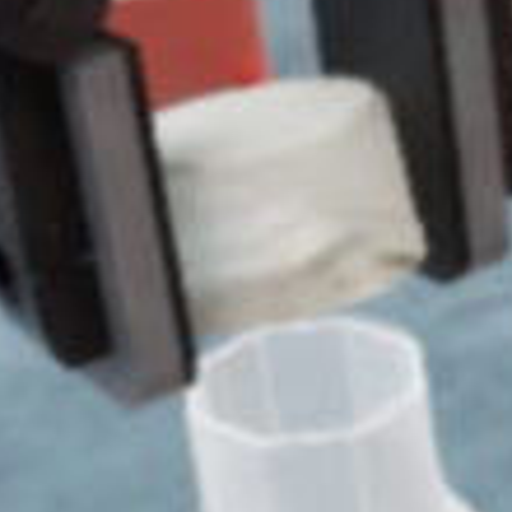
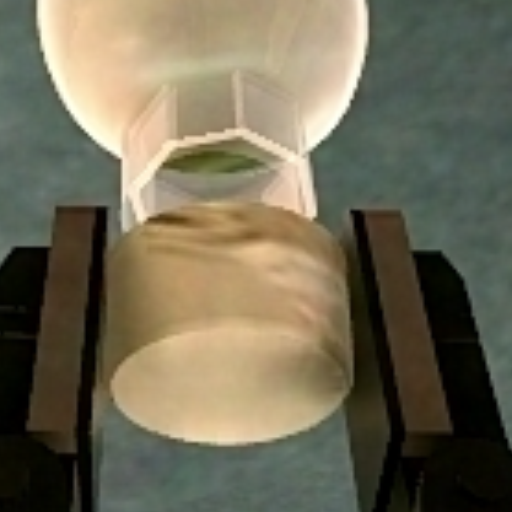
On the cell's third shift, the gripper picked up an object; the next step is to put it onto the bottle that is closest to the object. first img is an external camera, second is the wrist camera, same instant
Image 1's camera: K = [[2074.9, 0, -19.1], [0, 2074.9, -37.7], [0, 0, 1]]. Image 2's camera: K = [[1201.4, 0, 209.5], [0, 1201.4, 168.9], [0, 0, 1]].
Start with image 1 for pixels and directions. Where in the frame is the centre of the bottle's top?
[304, 379]
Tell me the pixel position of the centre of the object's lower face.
[273, 276]
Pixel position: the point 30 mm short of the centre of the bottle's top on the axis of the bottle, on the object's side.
[261, 114]
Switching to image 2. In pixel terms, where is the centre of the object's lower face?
[226, 274]
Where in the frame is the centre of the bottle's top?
[223, 202]
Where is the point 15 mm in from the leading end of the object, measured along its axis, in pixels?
[228, 376]
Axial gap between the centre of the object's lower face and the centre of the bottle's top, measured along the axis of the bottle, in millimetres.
11 mm
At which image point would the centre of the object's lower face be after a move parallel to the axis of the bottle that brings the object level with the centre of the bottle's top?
[223, 218]
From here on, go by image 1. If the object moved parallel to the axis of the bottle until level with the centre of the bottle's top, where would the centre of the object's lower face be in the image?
[288, 369]
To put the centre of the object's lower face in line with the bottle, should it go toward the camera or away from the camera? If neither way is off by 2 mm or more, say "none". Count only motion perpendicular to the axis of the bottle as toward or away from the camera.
Toward
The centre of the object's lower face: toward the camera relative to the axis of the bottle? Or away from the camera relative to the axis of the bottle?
Away
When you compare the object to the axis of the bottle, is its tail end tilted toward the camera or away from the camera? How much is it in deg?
Away, 10°
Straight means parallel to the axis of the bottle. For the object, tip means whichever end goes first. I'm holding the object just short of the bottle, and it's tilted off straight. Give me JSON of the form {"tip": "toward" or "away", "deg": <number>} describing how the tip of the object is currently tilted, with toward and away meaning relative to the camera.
{"tip": "toward", "deg": 10}
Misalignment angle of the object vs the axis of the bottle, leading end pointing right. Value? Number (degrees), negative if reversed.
4
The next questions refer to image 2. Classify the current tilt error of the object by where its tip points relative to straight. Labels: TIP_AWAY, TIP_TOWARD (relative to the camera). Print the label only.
TIP_TOWARD
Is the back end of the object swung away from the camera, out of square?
Yes
